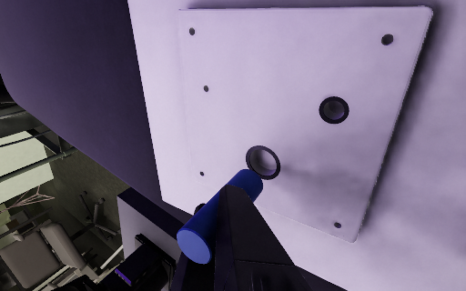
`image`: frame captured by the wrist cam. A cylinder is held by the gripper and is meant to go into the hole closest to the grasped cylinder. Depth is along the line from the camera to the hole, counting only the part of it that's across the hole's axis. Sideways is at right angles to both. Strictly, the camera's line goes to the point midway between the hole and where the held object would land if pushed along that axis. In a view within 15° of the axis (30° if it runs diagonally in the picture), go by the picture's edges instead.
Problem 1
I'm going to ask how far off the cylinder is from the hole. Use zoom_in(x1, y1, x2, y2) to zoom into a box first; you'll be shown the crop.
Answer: zoom_in(150, 110, 310, 270)
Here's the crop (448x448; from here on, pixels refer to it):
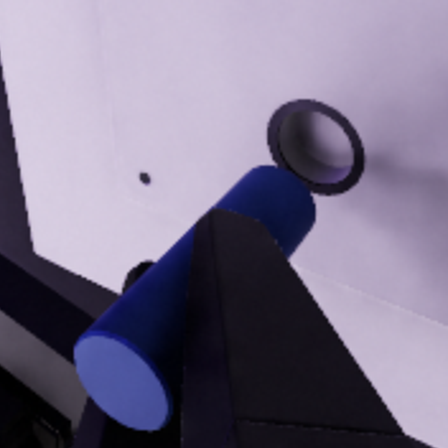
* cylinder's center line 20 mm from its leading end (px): [226, 261]
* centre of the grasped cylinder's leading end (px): [277, 202]
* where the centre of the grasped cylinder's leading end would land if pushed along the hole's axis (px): [312, 163]
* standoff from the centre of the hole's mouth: 15.3 mm
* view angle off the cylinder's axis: 40.3 deg

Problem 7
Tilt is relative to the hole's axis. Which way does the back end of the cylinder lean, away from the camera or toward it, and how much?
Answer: Toward the camera, 4.0 degrees.
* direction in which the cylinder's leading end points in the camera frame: [0.48, -0.37, 0.80]
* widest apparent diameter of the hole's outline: 85 px
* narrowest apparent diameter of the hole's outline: 65 px

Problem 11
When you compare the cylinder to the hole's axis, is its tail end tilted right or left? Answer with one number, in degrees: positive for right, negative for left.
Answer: 1.0

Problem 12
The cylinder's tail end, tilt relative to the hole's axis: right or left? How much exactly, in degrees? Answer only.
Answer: right, 1.0 deg
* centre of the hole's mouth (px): [313, 148]

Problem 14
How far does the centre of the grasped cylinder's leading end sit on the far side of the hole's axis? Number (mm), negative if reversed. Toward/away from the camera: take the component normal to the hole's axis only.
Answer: 3.2

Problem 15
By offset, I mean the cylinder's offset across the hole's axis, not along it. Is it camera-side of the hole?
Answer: No.
